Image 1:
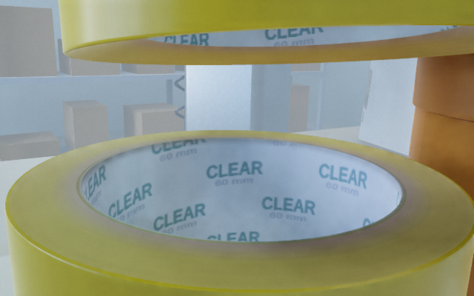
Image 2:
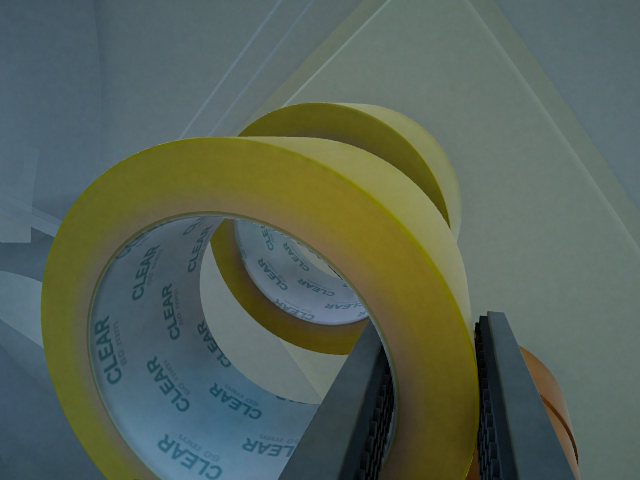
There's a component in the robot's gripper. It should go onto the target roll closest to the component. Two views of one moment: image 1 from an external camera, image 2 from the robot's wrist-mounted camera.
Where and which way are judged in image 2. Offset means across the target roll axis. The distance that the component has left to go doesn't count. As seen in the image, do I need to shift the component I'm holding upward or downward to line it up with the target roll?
upward
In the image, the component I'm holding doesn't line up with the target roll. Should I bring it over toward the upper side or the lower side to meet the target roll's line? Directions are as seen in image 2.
upper
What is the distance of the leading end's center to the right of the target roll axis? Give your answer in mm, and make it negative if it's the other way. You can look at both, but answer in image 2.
8.5
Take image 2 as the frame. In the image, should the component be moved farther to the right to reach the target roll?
No
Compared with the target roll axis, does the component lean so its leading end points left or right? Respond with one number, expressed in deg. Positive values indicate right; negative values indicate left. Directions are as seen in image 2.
-5
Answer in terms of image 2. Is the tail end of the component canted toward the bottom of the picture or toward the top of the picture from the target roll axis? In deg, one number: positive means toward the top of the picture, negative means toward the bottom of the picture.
4
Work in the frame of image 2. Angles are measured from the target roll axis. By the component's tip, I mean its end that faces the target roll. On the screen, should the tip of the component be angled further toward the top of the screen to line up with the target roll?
Yes
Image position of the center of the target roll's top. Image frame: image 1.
(241, 171)
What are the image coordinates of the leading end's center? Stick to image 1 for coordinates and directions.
(295, 55)
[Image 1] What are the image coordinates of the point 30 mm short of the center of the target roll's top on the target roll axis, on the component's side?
(244, 63)
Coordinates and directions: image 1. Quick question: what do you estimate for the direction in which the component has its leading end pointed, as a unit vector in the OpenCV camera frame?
[0.02, 0.99, 0.15]
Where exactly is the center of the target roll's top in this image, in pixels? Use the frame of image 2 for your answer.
(315, 239)
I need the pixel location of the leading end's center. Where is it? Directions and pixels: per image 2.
(304, 296)
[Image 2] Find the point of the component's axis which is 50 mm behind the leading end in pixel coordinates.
(245, 361)
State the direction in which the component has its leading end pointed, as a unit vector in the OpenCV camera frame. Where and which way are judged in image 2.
[0.29, -0.23, 0.93]
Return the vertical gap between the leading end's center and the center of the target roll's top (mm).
32.2 mm
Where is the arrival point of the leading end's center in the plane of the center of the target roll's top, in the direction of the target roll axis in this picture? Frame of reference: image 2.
(333, 268)
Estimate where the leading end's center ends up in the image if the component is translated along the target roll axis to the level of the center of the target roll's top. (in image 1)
(289, 166)
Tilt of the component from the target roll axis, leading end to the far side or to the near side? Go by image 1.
near side
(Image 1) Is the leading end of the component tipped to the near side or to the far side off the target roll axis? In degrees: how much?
near side, 5°
